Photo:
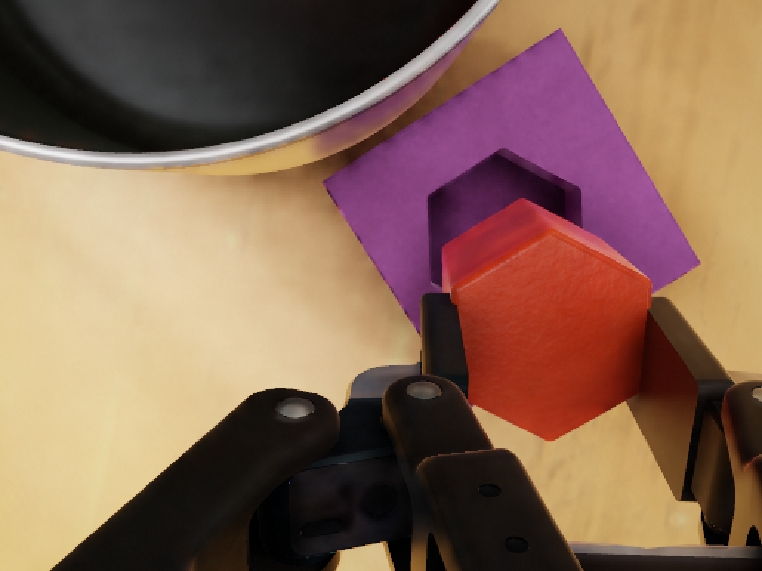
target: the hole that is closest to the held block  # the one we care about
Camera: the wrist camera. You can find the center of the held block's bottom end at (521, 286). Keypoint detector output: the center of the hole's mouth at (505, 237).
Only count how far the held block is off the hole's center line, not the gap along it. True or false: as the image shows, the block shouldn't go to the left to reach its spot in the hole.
False
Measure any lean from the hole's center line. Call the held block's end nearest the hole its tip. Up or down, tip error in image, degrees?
Up 9°
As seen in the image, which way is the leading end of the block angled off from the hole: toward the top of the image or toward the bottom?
top
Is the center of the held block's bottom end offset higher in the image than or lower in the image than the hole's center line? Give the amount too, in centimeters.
1.11 cm lower
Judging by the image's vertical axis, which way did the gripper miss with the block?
Down
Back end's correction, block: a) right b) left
a
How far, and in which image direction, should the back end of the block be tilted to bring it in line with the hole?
2° to the right
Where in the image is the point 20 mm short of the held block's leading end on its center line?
(535, 310)
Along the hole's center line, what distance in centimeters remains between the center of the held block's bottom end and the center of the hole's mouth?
Hard to tell from nearly end-on: roughly 0.00 to 1.60 cm. A look from the side would settle it.
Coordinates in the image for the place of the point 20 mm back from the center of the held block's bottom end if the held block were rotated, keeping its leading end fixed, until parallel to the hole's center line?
(539, 296)
